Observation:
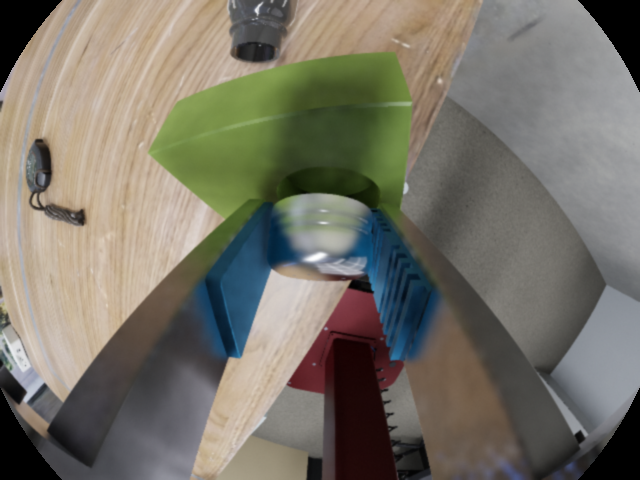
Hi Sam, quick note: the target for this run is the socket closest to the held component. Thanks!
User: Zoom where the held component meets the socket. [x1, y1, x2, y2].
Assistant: [190, 140, 390, 340]
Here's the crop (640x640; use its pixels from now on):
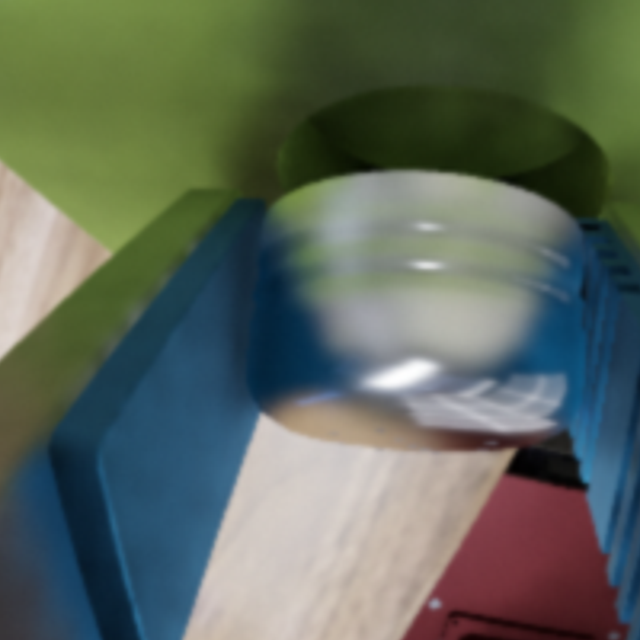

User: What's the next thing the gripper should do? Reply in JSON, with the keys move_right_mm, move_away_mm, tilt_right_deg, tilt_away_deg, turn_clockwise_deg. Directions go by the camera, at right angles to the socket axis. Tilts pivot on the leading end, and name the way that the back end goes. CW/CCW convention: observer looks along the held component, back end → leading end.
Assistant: {"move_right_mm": 2.0, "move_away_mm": 3.4, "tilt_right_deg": -1, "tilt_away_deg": -5, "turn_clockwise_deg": 0}

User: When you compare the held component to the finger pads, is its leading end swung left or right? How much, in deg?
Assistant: right, 1.0°

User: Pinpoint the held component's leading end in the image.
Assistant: [422, 243]

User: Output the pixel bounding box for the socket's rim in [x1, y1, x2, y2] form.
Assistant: [277, 84, 613, 260]

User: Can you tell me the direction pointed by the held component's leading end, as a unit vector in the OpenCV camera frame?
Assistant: [0.05, -0.96, 0.27]

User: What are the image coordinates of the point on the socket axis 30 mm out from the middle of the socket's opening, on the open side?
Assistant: [428, 451]

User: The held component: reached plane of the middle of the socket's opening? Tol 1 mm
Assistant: no

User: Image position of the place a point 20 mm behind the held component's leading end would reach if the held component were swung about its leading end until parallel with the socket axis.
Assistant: [409, 431]

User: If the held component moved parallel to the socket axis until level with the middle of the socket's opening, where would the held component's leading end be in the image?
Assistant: [428, 171]

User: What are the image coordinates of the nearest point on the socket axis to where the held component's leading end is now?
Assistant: [440, 258]
